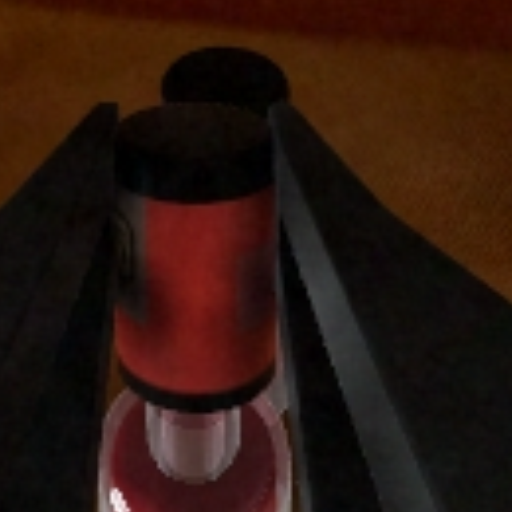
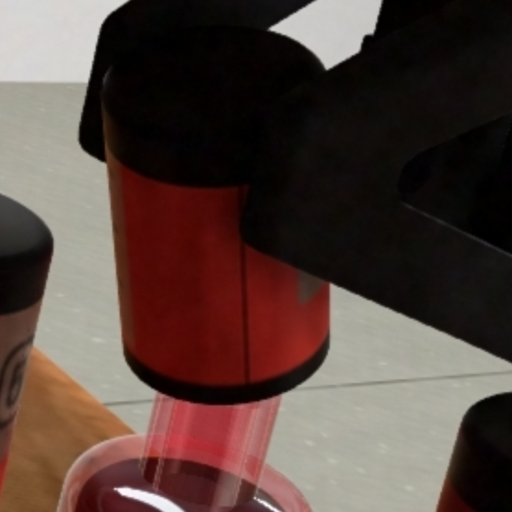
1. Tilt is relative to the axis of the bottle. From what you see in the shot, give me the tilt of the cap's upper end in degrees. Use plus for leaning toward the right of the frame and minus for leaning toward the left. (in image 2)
-12.9°
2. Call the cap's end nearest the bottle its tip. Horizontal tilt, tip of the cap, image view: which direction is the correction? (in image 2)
Left
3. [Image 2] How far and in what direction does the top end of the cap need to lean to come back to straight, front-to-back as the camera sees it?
16.2° away from the camera
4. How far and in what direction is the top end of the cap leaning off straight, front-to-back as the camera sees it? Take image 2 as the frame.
16.2° toward the camera
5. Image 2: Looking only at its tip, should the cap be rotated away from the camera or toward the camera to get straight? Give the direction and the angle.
Toward the camera, 16.2°
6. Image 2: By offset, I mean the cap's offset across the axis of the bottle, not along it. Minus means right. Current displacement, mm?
0.6 mm
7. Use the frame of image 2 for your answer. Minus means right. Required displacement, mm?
-0.6 mm
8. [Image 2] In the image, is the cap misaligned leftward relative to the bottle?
Yes
